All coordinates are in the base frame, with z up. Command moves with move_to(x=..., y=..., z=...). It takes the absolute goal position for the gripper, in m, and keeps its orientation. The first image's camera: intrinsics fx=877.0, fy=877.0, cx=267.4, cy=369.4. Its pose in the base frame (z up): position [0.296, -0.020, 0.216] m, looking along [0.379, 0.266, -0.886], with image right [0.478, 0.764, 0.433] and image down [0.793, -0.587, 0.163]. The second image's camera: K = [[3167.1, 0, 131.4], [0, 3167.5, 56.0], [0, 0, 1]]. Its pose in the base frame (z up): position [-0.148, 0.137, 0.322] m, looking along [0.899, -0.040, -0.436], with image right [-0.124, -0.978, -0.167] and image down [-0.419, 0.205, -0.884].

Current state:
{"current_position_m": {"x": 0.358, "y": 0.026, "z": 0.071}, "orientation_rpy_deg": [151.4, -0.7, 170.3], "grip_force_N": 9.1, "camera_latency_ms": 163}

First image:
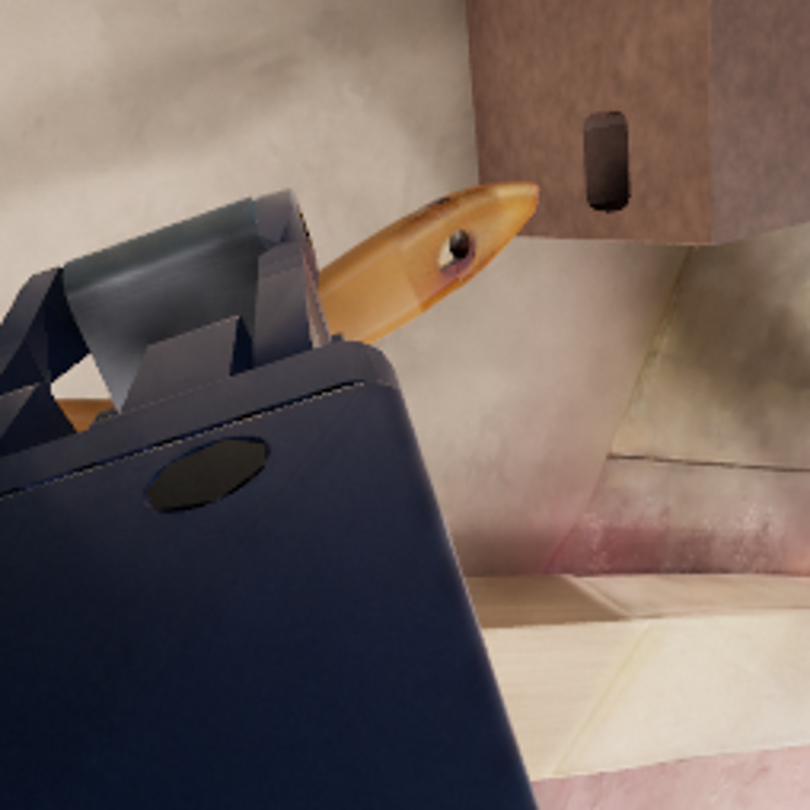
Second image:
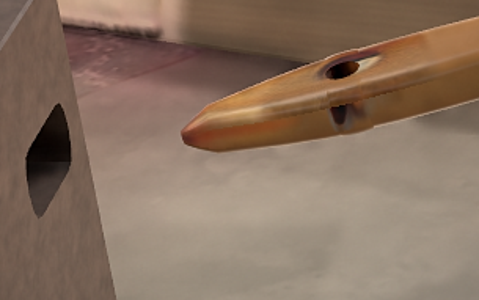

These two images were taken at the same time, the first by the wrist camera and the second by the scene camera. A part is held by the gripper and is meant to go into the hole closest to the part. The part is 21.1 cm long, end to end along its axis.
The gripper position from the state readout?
{"x": 0.358, "y": 0.026, "z": 0.071}
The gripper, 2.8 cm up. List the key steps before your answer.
Now at {"x": 0.358, "y": 0.026, "z": 0.071}
Move by {"x": 0.000, "y": 0.000, "z": 0.028}
x: 0.358 + 0.000 = 0.358
y: 0.026 + 0.000 = 0.026
z: 0.071 + 0.028 = 0.099
Answer: move_to(x=0.358, y=0.026, z=0.099)
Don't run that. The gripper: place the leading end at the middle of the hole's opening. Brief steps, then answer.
Now at {"x": 0.358, "y": 0.026, "z": 0.071}
Move by {"x": 0.008, "y": 0.025, "z": -0.003}
x: 0.358 + 0.008 = 0.366
y: 0.026 + 0.025 = 0.051
z: 0.071 - 0.003 = 0.068
Answer: move_to(x=0.366, y=0.051, z=0.068)
